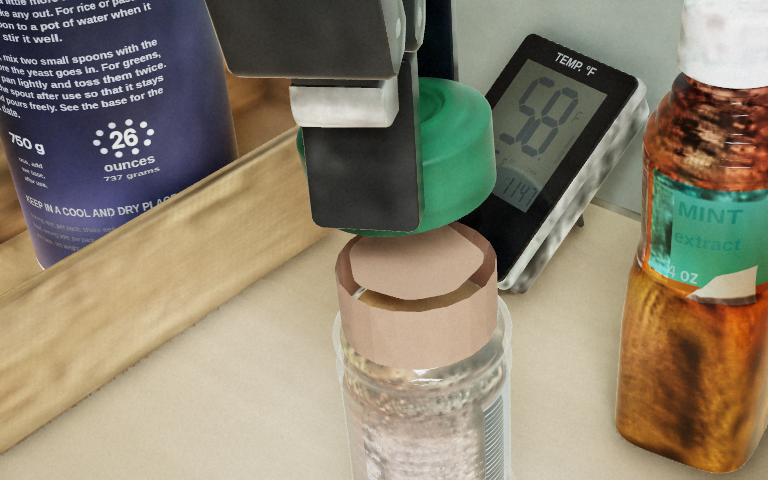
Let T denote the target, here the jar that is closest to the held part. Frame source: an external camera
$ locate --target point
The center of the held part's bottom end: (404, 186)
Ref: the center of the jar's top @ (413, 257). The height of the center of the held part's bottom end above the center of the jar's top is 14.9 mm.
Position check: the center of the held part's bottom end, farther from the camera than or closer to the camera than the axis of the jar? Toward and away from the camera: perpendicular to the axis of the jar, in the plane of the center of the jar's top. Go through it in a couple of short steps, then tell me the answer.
Lower end at (404, 186), jar at (413, 257)
Gap along the axis ≈ 14.9 mm
Pushed straight on, it lands at (408, 242)
Its miss has a component of 15.3 px farther from the camera
Scale that way ≈ 2.6 px/mm
Offset = 15.3 / 2.6 = 5.9 mm
Answer: farther
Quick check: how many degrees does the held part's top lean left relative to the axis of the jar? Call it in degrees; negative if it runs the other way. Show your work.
Lower end at (404, 186)
10 mm back along its center line: (396, 145)
If it were straight, that would be at (400, 146)
The difference has a component of 4.0 px left
At about 4.72 px/mm, that's 4.0 / 4.72 = 0.8 mm
Its top leans asin(0.8 / 10) = 5° that way, so its lower end points right
Answer: 5
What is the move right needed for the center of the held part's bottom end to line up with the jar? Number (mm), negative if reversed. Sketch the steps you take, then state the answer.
Lower end at (404, 186), jar at (413, 257)
Gap along the axis ≈ 14.9 mm
Pushed straight on, it lands at (408, 242)
Its miss has a component of 4.5 px left
Scale that way ≈ 4.51 px/mm
Offset = 4.5 / 4.51 = 1.0 mm
Answer: 1.0
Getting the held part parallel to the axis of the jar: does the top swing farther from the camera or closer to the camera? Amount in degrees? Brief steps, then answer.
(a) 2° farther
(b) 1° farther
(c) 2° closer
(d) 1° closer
Lower end at (404, 186)
10 mm back along its center line: (396, 145)
If it were straight, that would be at (400, 146)
The difference has a component of 0.8 px farther from the camera
At about 2.36 px/mm, that's 0.8 / 2.36 = 0.3 mm
Its top leans asin(0.3 / 10) = 2° that way, so its lower end points closer to the camera
Answer: c
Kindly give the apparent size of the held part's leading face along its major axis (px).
186 px
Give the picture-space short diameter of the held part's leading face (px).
93 px
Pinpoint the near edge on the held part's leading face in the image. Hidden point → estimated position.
(407, 236)
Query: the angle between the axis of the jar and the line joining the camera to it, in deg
54°
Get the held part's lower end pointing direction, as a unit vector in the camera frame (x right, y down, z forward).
[0.16, 0.83, 0.54]
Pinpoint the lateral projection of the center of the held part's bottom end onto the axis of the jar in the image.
(409, 200)
